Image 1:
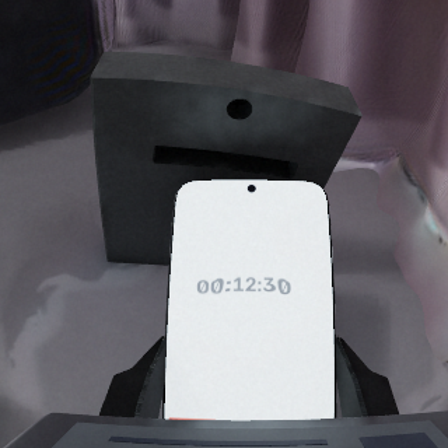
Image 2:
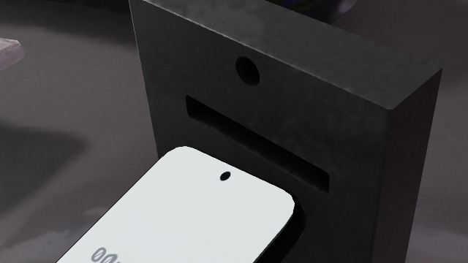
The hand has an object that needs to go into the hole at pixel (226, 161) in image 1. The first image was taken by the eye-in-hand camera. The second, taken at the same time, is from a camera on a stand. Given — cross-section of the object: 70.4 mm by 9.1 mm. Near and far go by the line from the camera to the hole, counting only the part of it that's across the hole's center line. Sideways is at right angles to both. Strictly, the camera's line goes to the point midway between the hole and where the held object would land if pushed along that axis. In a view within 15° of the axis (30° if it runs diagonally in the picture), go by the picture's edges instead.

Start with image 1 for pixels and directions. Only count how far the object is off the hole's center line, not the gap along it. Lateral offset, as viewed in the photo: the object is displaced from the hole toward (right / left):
Right
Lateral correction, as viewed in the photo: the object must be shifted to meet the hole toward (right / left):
Left
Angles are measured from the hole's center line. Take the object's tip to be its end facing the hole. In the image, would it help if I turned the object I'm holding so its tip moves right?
No
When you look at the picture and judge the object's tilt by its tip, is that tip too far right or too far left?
The tip is too far right.
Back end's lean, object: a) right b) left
b
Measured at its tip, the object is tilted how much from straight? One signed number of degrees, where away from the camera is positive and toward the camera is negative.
-16°
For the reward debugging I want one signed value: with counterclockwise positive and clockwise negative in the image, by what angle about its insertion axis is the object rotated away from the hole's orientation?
14°
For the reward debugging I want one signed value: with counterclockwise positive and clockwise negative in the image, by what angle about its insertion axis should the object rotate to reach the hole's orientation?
-14°
